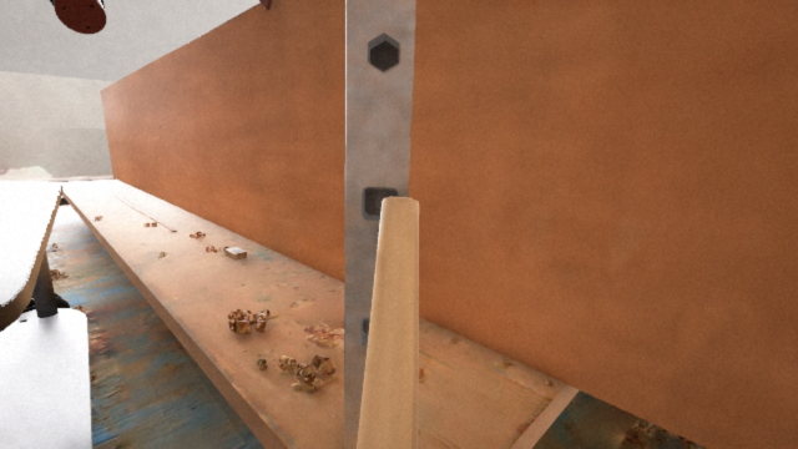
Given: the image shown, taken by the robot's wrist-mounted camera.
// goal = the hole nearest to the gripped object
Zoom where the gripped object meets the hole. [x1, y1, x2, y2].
[290, 130, 460, 300]
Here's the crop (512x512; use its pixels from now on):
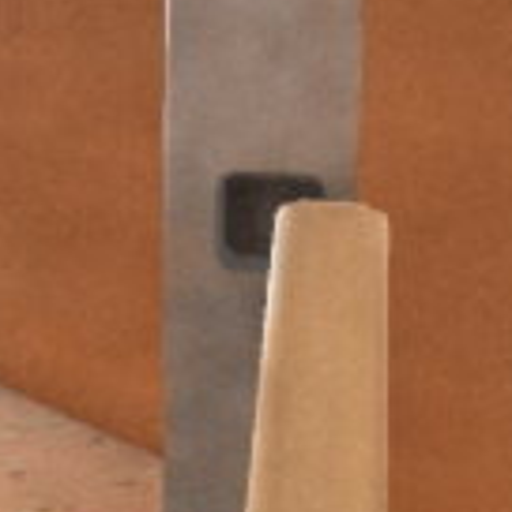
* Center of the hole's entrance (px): (269, 223)
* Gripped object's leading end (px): (330, 236)
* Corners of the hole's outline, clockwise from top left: (215, 170), (325, 174), (322, 275), (214, 270)
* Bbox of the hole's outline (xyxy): [214, 170, 325, 275]
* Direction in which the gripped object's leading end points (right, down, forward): [0.03, -0.65, 0.76]
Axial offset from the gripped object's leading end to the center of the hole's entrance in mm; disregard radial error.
Can't tell exactly from nearly end-on: about 3 to 25 mm. A look from the side would settle it.
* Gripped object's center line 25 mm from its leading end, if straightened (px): (327, 264)
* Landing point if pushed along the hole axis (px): (330, 227)
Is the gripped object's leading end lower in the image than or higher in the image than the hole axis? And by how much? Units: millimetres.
1 mm lower
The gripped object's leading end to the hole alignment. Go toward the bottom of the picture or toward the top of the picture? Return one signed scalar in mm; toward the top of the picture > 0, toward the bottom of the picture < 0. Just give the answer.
1
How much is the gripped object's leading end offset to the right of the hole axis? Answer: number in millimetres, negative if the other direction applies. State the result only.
11
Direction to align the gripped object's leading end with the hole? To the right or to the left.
Left
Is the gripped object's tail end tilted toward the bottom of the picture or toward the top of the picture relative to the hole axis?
Down
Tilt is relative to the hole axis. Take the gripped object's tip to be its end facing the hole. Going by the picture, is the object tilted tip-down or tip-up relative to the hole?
tip-up
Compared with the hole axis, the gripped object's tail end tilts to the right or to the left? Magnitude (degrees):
1.1° left
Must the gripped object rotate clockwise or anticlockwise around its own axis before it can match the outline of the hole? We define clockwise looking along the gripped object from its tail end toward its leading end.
Anticlockwise
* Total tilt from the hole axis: 27.8°
